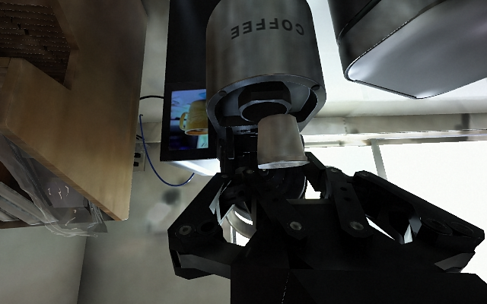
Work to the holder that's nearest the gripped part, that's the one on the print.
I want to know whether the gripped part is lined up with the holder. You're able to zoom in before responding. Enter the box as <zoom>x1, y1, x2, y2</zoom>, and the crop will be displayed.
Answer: <zoom>200, 80, 310, 190</zoom>
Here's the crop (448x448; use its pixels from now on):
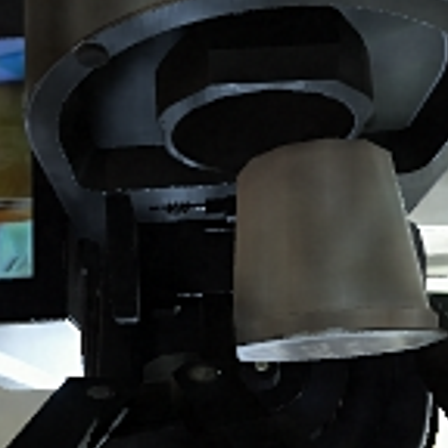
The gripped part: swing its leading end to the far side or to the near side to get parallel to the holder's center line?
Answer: Far side
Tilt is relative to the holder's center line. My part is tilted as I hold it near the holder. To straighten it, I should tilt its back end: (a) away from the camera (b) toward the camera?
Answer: b
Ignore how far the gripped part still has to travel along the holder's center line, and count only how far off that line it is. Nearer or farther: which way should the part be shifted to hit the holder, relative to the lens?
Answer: Farther
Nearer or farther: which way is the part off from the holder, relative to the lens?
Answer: Nearer
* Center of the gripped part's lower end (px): (313, 168)
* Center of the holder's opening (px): (261, 133)
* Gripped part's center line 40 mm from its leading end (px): (330, 330)
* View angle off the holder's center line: 64°
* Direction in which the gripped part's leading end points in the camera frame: [-0.06, -0.98, 0.20]
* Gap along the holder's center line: 1.27 cm
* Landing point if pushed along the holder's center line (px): (308, 120)
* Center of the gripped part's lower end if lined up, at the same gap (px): (266, 179)
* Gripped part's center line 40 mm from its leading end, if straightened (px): (331, 329)
